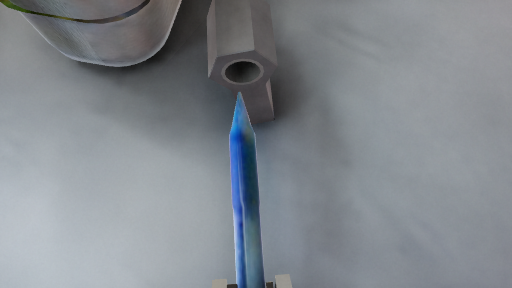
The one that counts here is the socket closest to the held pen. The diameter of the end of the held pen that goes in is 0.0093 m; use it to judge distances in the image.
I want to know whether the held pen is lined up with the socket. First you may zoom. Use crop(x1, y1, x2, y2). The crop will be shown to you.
crop(170, 40, 300, 170)
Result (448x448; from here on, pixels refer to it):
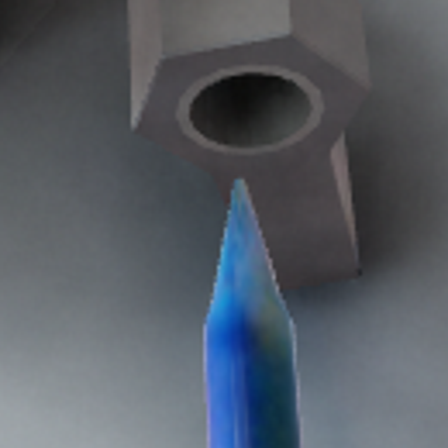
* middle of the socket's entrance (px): (250, 111)
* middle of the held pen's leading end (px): (239, 181)
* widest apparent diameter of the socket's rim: 124 px
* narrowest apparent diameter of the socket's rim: 74 px
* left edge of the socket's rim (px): (188, 116)
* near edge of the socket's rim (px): (247, 72)
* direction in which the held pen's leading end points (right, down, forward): [-0.08, -0.91, 0.41]
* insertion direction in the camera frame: [-0.08, -0.90, 0.42]
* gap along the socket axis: 7.5 mm
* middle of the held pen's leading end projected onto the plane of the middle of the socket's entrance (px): (235, 125)

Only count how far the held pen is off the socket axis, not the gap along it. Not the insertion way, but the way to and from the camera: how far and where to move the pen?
2.4 mm closer to the camera

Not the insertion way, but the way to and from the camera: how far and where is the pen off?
2.4 mm too far from the camera
